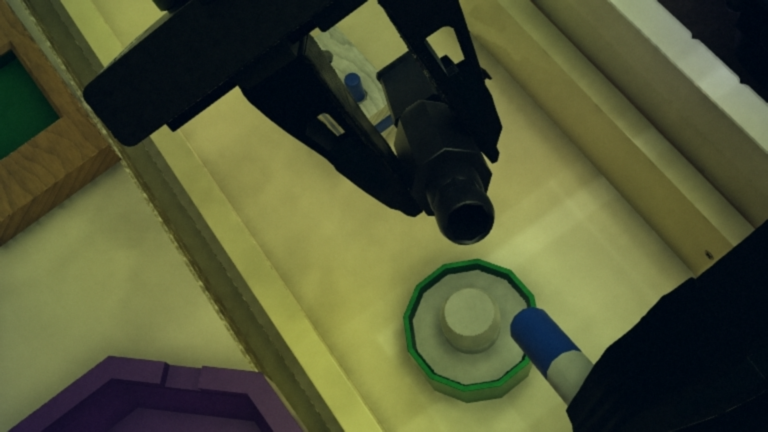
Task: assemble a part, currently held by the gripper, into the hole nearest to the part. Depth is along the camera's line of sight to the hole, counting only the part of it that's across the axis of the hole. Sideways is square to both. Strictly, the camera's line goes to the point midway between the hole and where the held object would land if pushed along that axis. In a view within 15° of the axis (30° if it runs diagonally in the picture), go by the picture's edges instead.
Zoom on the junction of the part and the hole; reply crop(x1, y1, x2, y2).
crop(340, 92, 680, 432)
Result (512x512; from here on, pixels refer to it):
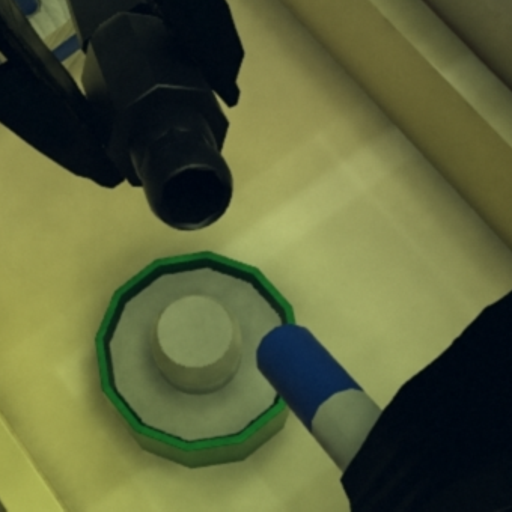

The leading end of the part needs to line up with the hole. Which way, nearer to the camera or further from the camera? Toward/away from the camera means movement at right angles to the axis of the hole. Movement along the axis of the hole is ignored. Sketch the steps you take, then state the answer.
Leading end at [281, 348], hole at [193, 198]
Gap along the axis ≈ 34.9 mm
Pushed straight in, it lands at [218, 210]
Its miss has a component of 21.4 px further from the camera
Scale that way ≈ 5.1 px/mm
Offset = 21.4 / 5.1 = 4.2 mm
Answer: nearer

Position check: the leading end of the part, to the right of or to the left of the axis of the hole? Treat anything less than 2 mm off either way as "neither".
right

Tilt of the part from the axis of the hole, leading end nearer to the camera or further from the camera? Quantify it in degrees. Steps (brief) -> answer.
If it were straight, the part would be seen about 43° from end-on
It's seen about 43° from end-on
Its tail end leans 43 - 43 = 0°
Answer: 0°

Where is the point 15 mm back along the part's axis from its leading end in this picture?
[335, 409]

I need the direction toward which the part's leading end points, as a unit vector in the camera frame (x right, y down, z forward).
[-0.32, -0.43, 0.85]
